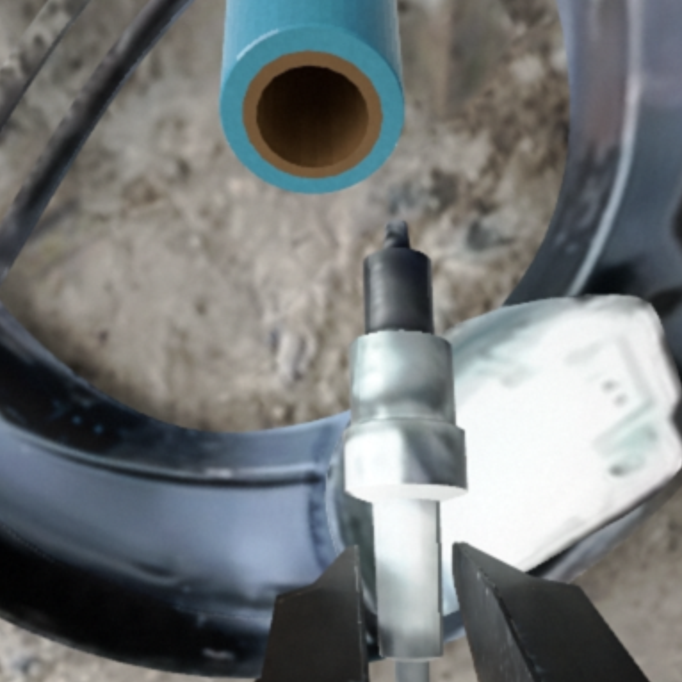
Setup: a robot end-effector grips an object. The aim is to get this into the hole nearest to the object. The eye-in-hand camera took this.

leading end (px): x=396, y=224
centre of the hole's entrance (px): x=312, y=120
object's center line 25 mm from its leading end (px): x=401, y=356
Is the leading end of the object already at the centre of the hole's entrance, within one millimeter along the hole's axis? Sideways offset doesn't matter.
no
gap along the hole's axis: 30.0 mm
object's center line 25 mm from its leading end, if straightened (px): x=403, y=336
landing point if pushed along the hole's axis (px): x=388, y=111
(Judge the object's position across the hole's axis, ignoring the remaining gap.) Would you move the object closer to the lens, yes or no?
No
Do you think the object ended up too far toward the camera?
Yes
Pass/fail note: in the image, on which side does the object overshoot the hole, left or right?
Right
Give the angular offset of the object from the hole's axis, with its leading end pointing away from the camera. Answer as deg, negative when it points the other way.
-17
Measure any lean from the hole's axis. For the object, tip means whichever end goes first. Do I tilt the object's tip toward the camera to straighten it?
No.
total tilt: 17°
